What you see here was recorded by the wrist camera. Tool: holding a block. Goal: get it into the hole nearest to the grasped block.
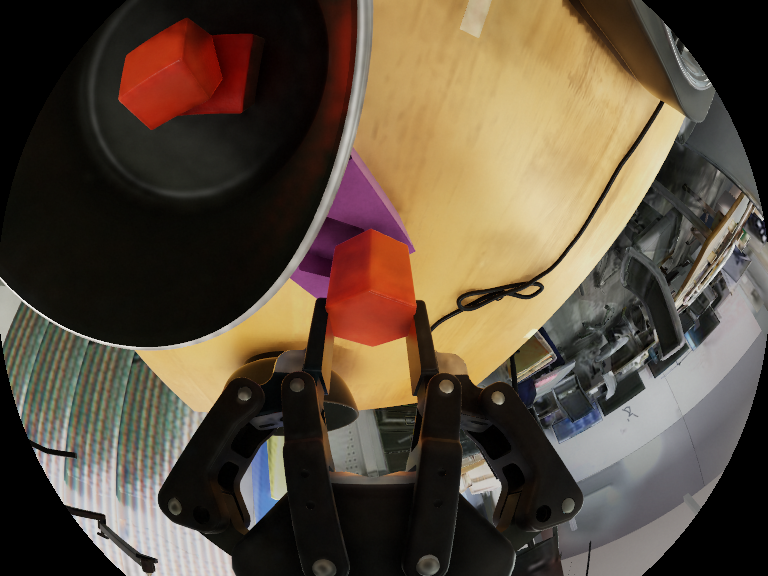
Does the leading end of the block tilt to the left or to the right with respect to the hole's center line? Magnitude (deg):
10 deg right

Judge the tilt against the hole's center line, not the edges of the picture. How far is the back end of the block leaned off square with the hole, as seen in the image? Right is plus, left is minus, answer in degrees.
-10°

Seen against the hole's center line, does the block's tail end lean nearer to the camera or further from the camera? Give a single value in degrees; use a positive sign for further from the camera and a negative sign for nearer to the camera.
-1

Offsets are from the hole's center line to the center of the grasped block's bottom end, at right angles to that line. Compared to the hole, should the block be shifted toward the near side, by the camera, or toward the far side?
Toward the near side, 5.6 mm.

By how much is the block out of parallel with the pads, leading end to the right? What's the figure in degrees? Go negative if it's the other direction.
0

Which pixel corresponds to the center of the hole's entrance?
(330, 250)

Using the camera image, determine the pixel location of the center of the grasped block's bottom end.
(371, 260)

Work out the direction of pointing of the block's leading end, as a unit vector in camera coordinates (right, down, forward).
[-0.03, -0.74, 0.67]

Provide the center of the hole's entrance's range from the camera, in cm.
14.3 cm

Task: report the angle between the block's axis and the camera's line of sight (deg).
42

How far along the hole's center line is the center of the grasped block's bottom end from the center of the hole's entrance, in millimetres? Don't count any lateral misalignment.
7.7 mm

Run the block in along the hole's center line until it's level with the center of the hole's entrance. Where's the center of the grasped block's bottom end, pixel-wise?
(369, 251)
